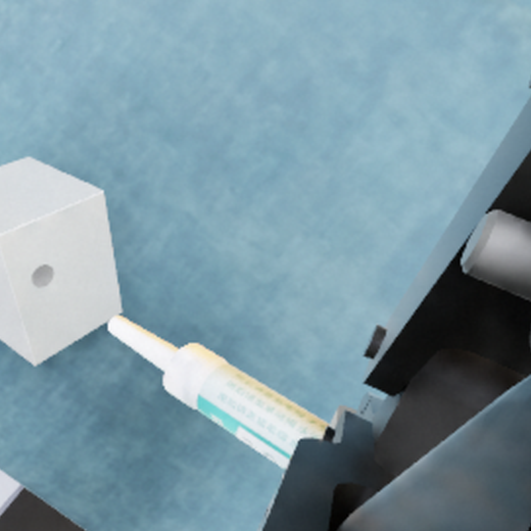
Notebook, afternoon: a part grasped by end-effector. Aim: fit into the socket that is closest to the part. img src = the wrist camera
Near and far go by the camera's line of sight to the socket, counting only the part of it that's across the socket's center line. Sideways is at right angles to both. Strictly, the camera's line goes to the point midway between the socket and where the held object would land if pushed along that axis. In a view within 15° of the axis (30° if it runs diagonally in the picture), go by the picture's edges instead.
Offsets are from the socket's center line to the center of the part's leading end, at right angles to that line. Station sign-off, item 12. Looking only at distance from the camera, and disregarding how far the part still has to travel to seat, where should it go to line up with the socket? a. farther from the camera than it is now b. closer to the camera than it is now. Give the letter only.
b
